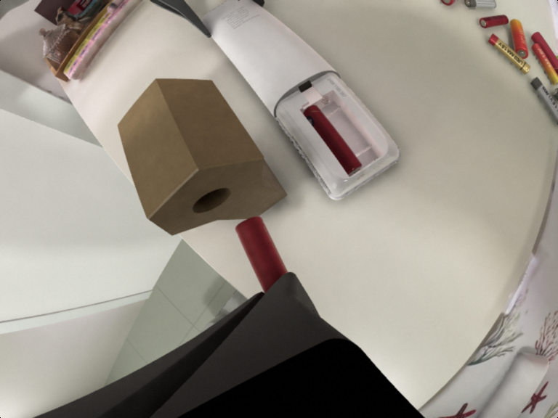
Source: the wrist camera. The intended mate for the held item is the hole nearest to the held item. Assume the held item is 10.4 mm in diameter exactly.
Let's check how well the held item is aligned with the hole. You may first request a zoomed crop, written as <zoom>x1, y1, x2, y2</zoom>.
<zoom>150, 140, 320, 310</zoom>
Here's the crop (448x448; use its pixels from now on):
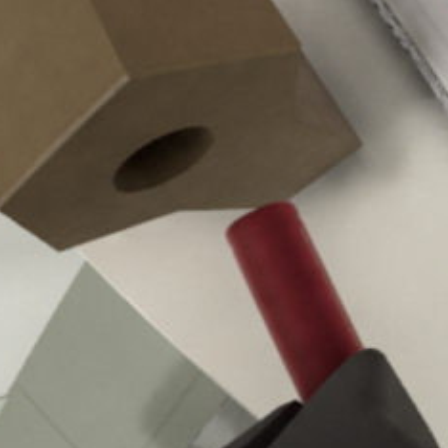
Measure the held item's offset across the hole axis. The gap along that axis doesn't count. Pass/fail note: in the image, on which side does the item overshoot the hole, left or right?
Right
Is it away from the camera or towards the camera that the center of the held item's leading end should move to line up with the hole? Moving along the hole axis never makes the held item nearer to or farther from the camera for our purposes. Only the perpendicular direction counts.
towards
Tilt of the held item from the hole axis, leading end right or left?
right
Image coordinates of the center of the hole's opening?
(164, 161)
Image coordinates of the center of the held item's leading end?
(257, 215)
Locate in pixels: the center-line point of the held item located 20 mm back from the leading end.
(323, 354)
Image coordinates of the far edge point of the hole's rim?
(175, 177)
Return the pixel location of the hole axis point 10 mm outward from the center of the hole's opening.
(198, 224)
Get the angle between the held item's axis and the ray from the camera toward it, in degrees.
77°
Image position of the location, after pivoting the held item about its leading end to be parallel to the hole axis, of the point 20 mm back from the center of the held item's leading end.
(337, 346)
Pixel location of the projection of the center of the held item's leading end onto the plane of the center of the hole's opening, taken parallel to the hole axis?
(213, 138)
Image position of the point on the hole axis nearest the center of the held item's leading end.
(207, 240)
